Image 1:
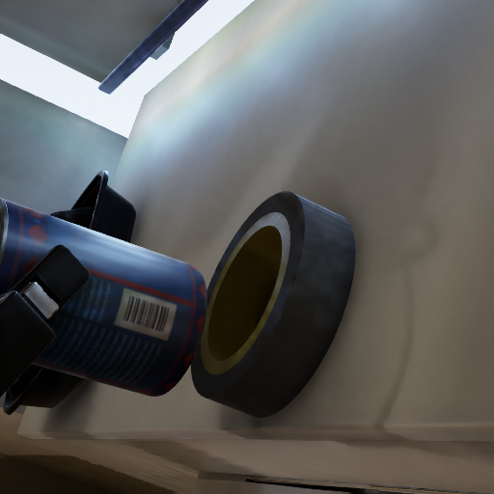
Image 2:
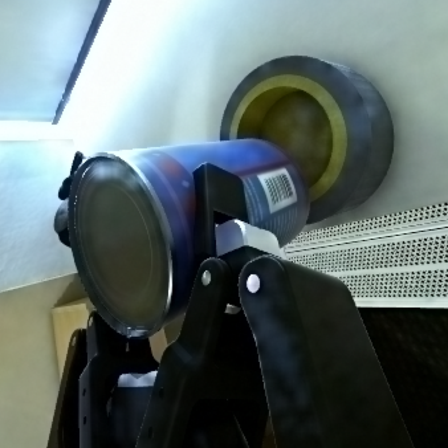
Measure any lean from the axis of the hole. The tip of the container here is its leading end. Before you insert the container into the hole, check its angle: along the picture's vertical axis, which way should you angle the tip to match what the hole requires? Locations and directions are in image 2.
Down

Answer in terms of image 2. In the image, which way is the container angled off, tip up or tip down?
Tip up

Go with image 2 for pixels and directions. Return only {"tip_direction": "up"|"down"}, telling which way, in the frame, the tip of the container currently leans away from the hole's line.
{"tip_direction": "up"}

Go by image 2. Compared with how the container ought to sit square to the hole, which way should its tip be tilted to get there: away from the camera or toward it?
Toward it

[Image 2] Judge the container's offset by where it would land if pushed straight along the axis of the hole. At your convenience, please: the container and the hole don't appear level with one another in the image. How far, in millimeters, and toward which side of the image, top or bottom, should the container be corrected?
Toward the top, 34 mm

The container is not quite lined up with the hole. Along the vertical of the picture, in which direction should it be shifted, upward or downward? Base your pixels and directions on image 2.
Upward

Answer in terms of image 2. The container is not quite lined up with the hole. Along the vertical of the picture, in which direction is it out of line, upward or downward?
Downward
